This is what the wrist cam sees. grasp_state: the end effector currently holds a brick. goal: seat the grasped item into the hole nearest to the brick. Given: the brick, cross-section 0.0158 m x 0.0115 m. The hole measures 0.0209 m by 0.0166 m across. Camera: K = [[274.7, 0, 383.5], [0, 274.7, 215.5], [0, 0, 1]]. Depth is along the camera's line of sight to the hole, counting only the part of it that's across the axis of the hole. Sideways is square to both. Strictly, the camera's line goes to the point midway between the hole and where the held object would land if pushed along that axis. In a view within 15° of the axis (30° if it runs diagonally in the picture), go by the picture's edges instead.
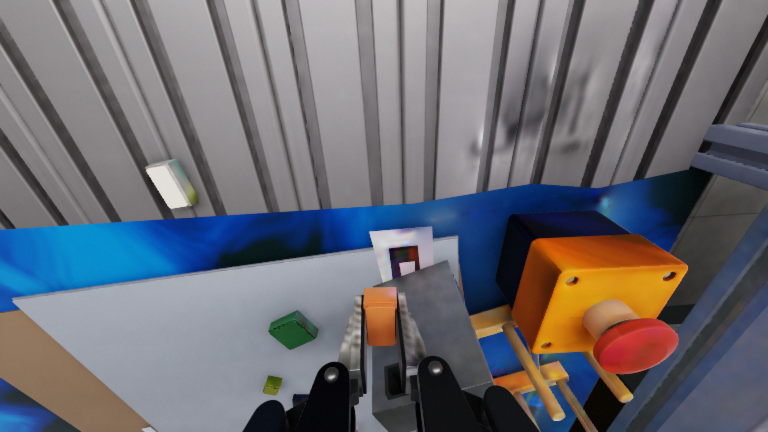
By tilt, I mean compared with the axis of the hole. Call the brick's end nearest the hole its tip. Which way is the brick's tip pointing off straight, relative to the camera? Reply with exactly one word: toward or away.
away

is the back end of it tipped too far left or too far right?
right

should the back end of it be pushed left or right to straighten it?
left

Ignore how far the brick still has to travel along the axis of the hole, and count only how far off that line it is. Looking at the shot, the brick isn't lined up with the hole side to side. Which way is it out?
Right

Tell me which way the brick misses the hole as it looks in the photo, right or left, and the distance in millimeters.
Right, 2.4 millimeters
